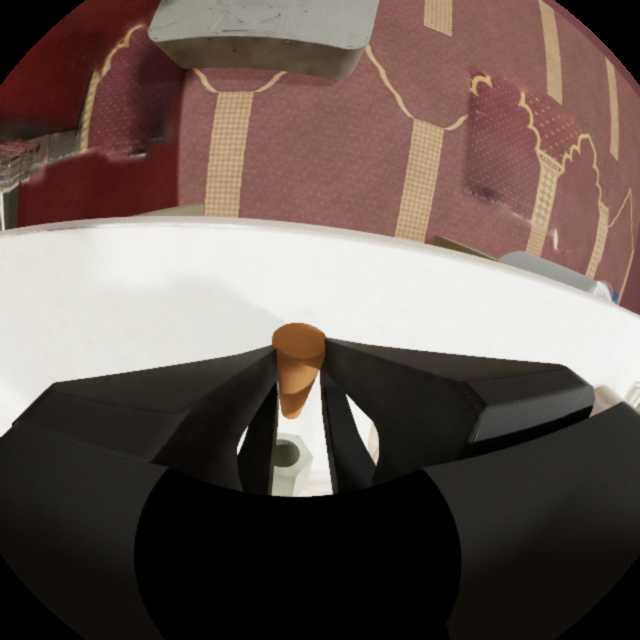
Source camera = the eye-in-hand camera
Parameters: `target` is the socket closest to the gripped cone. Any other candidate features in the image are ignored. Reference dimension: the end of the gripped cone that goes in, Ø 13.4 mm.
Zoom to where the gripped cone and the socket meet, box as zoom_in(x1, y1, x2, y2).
zoom_in(200, 290, 450, 540)
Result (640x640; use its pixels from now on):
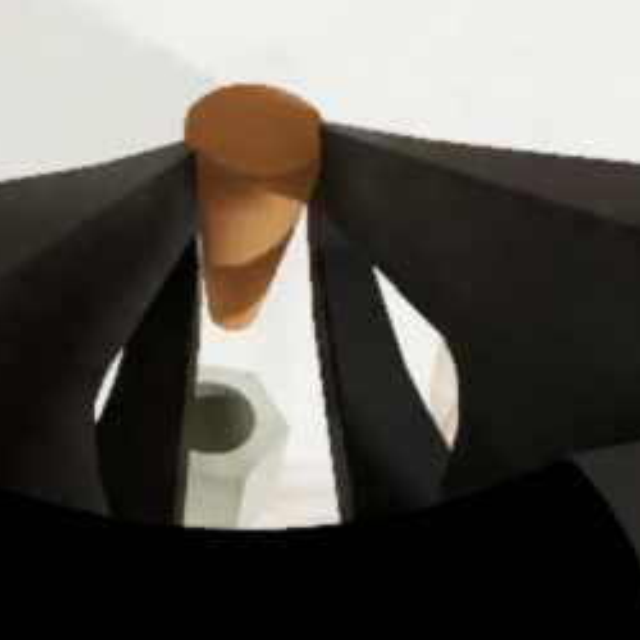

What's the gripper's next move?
Tilt the gripped cone's back end 11° farther from the camera, pivoting on its leading end. Shift the gripped cone 1.6 mm left and 7.3 mm closer to the camera. Then guide it straight in.

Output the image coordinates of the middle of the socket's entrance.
(210, 416)

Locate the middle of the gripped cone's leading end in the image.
(232, 314)

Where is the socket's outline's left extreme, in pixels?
(164, 410)

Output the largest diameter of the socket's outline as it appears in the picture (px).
92 px

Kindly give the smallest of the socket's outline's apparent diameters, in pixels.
71 px

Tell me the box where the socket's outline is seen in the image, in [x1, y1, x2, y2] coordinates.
[164, 382, 256, 454]

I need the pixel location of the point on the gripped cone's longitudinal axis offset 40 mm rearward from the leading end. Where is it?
(257, 126)

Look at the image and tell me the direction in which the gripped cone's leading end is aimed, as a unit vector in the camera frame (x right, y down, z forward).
[-0.15, 0.79, 0.60]

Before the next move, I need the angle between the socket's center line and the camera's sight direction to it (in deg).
36°

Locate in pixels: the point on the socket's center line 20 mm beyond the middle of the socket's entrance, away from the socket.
(218, 339)

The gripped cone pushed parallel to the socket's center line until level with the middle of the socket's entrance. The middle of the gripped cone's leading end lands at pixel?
(223, 384)

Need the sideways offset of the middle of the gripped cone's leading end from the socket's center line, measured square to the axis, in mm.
7.5 mm
